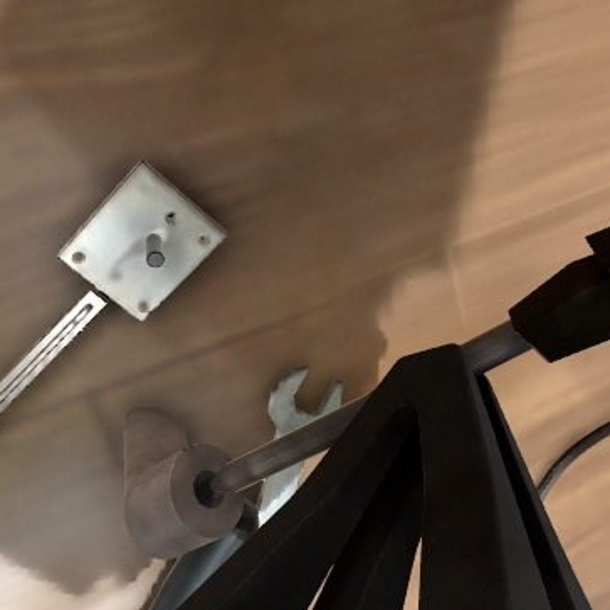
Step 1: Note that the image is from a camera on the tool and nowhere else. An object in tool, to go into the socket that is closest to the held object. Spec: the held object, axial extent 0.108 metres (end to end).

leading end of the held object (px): (214, 486)
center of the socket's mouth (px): (209, 488)
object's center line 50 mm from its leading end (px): (388, 398)
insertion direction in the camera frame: [-0.76, 0.49, 0.42]
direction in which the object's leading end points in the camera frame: [-0.80, 0.49, 0.33]
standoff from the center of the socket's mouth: 2.0 mm
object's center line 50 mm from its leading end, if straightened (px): (378, 404)
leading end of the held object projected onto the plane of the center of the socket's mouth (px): (209, 488)
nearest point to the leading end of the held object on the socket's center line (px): (214, 486)

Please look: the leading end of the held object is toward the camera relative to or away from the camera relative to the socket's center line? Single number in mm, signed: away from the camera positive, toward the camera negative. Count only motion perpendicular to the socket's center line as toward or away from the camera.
0.0

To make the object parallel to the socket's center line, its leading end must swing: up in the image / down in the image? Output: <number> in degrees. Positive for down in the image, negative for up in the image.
0

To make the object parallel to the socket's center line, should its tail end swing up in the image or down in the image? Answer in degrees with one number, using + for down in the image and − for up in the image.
0

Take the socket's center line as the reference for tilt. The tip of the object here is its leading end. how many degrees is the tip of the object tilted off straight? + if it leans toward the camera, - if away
+6°
